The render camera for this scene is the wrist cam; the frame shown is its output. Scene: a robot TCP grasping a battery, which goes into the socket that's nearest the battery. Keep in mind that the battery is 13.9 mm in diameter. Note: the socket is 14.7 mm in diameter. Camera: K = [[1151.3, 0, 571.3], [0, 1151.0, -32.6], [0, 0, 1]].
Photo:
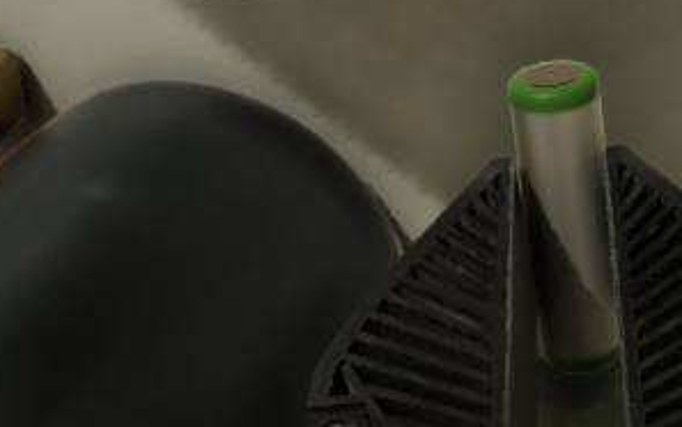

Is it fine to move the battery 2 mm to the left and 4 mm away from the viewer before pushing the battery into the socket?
No. That move goes the wrong way. Tilt the battery's tail end 7° toward the viewer, pivoting on its leading end. Move the battery 2 mm to the left and 4 mm toward the viewer. Then slide it straight in.
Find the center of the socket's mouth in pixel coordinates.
(573, 376)
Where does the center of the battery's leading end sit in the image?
(584, 355)
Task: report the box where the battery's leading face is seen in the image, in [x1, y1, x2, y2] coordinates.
[544, 332, 624, 381]
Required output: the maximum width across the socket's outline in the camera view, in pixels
91
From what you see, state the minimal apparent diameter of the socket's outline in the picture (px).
65
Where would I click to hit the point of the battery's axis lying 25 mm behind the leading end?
(569, 221)
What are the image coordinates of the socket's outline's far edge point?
(570, 345)
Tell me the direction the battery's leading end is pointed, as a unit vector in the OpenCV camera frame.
[0.10, 0.95, 0.28]
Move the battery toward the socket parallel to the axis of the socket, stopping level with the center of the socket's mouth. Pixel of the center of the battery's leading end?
(585, 359)
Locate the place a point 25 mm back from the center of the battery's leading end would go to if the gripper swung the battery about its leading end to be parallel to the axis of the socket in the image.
(572, 231)
